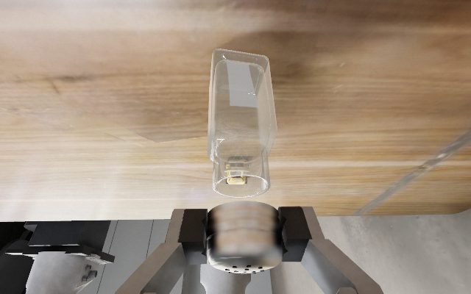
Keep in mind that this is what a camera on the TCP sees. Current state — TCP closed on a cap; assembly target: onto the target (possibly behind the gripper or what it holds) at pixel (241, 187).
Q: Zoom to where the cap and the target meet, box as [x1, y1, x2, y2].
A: [140, 104, 330, 294]
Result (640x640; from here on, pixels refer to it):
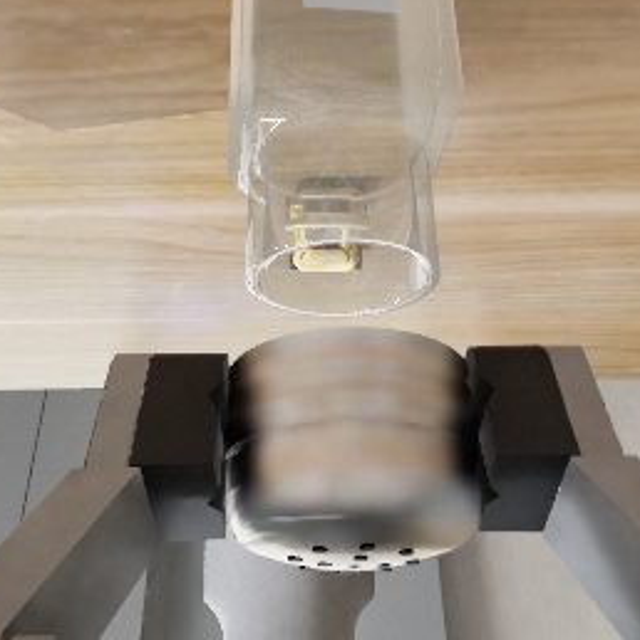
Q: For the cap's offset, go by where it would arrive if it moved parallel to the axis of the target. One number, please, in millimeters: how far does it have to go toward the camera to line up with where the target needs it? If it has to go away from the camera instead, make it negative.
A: -3.9 mm
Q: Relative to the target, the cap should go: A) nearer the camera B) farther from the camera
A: B
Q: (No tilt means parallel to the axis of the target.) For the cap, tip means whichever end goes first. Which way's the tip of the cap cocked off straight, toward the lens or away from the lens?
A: Away
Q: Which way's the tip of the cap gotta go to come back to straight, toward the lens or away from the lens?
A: Toward
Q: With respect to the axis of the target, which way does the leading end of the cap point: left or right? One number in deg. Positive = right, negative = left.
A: 0
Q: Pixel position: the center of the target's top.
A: (342, 280)
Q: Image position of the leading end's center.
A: (348, 380)
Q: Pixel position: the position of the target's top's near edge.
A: (340, 233)
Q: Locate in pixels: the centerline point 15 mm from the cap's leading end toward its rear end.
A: (352, 497)
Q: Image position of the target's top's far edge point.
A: (344, 318)
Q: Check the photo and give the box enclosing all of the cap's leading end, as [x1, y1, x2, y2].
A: [227, 326, 468, 422]
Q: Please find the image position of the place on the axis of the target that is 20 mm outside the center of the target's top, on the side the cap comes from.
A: (348, 413)
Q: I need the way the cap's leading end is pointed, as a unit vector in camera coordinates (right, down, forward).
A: [-0.01, -0.77, 0.64]
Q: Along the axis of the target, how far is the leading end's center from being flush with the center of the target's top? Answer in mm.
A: 16.6 mm
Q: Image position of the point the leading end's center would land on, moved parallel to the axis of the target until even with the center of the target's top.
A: (343, 269)
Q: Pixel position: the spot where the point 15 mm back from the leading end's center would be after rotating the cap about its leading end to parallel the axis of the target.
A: (352, 500)
